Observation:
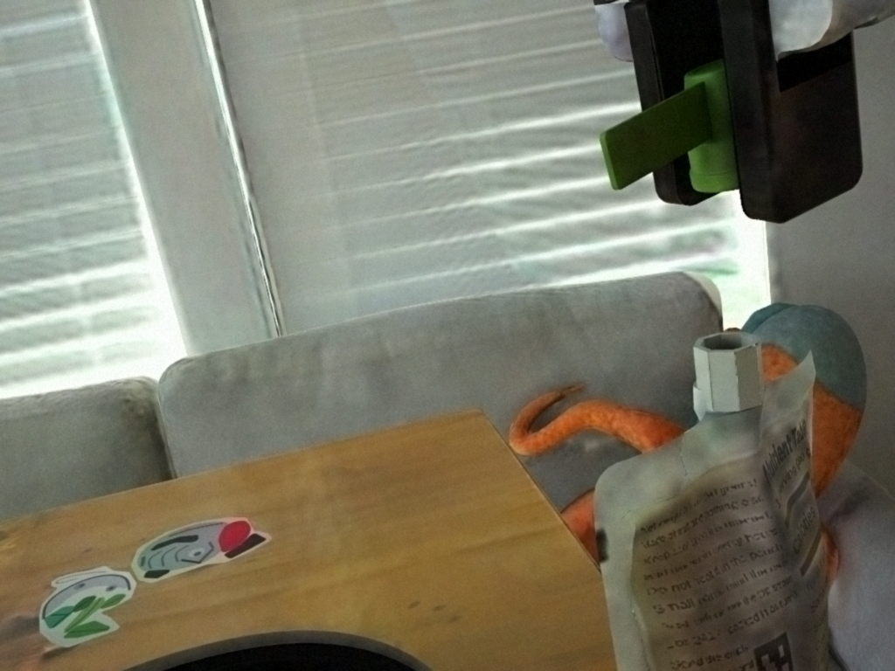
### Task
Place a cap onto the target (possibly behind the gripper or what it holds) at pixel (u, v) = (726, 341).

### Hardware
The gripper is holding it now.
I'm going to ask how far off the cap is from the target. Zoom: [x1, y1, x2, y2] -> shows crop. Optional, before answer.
[455, 0, 895, 440]
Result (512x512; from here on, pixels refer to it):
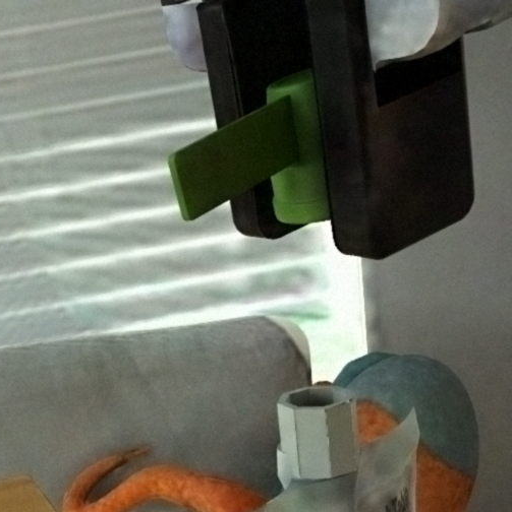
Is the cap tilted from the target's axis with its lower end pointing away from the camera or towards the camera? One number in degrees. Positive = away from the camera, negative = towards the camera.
6
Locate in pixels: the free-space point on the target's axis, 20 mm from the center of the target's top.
(306, 279)
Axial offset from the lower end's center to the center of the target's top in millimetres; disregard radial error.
31.5 mm
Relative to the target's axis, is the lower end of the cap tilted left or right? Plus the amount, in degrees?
7° right
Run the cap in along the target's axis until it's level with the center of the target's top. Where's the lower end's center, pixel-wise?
(351, 398)
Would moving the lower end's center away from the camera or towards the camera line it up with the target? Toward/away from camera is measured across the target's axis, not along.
away
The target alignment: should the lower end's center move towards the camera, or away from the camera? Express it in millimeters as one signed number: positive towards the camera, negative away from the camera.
-1.9
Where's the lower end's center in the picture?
(337, 203)
